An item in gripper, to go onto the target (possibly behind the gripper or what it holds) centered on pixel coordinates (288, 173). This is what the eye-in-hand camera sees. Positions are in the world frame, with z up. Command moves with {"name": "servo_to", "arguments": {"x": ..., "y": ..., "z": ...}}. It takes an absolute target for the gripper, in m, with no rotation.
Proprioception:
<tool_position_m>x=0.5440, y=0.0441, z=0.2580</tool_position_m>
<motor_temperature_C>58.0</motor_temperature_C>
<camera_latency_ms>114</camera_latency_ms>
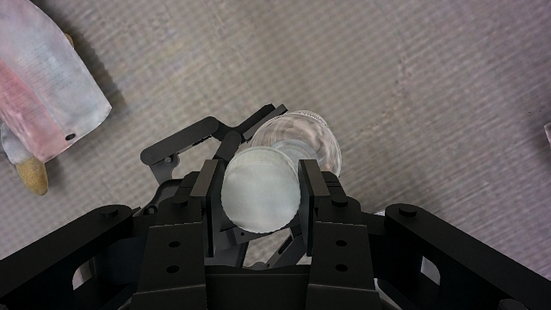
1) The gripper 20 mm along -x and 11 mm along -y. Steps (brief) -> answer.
Now at x=0.5440, y=0.0441, z=0.2580
Move by x=-0.0200, y=-0.0110, z=0.0000
x: 0.5440 - 0.0200 = 0.5240
y: 0.0441 - 0.0110 = 0.0331
z: 0.2580 + 0.0000 = 0.2580
=> {"name": "servo_to", "arguments": {"x": 0.5240, "y": 0.0331, "z": 0.2580}}

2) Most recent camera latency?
114 ms
